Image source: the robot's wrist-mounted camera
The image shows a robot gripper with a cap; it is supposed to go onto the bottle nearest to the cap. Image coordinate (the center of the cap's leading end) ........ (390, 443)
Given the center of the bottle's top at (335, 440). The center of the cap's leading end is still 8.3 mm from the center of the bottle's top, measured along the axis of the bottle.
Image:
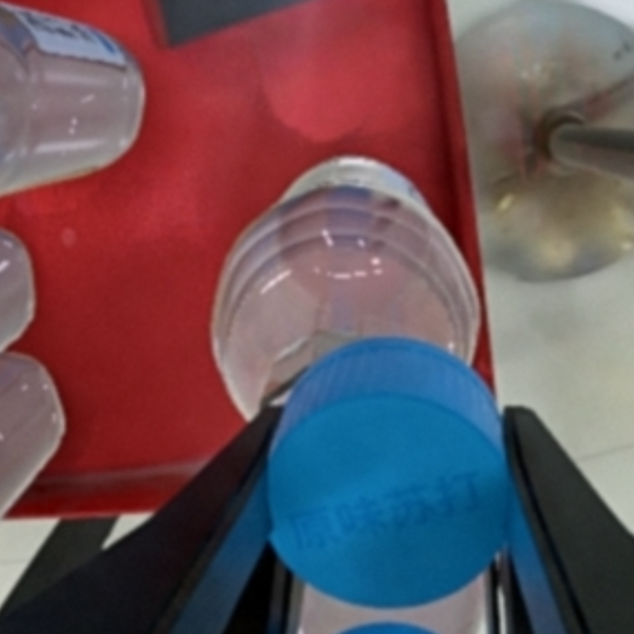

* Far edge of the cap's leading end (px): (389, 537)
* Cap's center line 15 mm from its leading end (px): (387, 494)
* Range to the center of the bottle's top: 11.4 cm
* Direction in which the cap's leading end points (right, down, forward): [0.03, -0.18, 0.98]
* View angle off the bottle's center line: 25.5 degrees
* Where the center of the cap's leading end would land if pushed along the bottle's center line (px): (388, 419)

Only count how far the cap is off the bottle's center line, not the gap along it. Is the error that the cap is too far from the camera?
No

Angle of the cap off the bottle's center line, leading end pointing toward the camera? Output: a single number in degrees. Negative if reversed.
-0.5

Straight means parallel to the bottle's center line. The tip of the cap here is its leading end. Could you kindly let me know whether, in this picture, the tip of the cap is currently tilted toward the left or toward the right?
The tip is tilted toward the right.

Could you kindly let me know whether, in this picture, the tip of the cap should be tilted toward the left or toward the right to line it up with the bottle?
The tip should be tilted toward the left.
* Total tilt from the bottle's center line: 3.7 degrees
